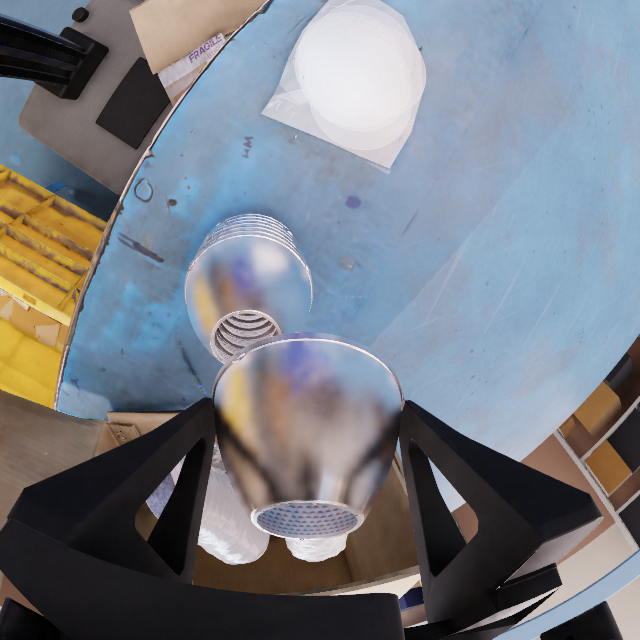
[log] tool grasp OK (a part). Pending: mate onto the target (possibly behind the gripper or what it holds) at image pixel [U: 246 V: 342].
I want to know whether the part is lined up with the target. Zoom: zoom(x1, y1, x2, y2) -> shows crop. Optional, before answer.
zoom(100, 200, 490, 590)
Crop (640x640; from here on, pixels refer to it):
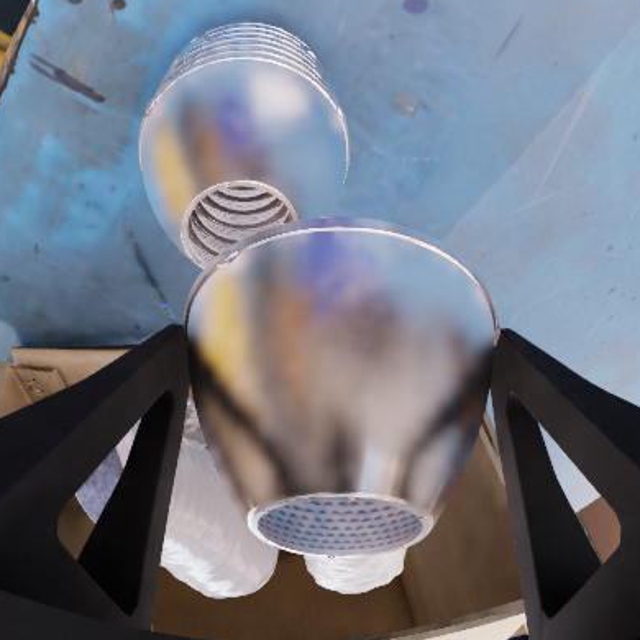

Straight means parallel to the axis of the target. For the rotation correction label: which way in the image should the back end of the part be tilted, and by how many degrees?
Right, 9°

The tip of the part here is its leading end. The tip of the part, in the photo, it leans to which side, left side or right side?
right

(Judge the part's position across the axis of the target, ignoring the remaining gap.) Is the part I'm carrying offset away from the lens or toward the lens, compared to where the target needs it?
It's offset away from the lens.

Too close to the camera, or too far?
Too far.

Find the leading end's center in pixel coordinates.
[340, 345]

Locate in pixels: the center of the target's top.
[241, 234]

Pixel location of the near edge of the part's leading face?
[338, 215]

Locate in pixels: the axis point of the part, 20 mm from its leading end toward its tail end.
[340, 418]

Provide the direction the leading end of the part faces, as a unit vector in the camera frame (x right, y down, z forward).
[-0.02, -0.54, 0.84]

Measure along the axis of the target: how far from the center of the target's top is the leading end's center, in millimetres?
31.7 mm

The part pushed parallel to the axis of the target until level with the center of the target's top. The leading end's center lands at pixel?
[323, 260]

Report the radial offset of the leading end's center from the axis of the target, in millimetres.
24.0
